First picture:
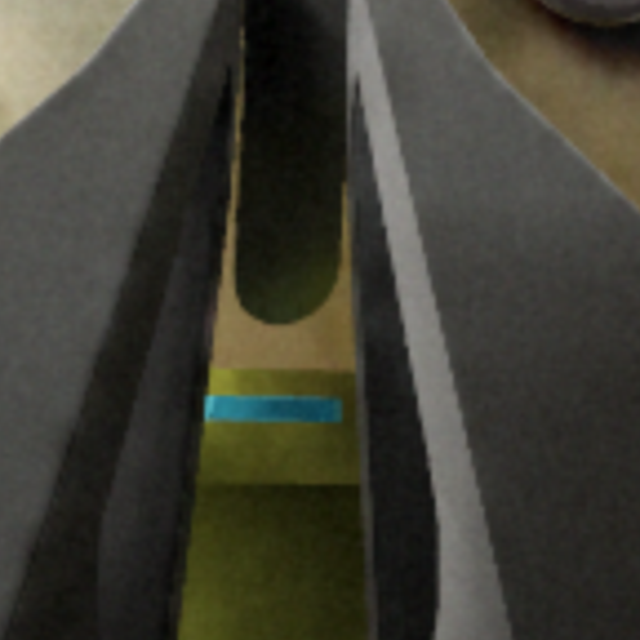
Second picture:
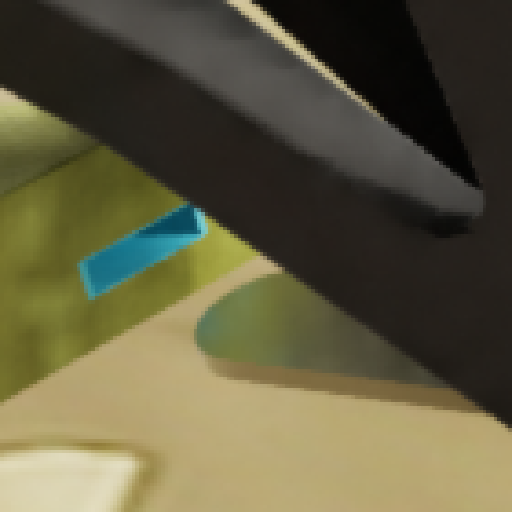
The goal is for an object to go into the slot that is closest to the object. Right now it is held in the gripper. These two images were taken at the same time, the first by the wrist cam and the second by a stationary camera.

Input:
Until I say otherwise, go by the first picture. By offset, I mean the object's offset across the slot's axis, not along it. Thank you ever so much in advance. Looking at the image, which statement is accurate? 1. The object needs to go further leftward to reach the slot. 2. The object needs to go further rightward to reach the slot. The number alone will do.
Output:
1

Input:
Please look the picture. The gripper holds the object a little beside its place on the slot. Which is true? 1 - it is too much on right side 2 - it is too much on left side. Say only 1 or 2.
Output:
1

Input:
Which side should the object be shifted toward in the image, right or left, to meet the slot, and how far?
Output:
Left, 0.6 mm

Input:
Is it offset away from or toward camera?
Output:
Away

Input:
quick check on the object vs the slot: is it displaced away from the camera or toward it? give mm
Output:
away from the camera, 5.3 mm

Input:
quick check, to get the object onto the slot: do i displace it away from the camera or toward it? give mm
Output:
toward the camera, 5.3 mm

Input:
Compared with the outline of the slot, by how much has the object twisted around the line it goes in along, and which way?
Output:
Anticlockwise, 14°.

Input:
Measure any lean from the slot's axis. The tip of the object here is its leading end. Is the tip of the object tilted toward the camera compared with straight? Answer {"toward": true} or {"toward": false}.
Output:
{"toward": true}

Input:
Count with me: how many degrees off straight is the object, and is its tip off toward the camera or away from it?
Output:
4 degrees, toward the camera.

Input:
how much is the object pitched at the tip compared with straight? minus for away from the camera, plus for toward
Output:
+4°
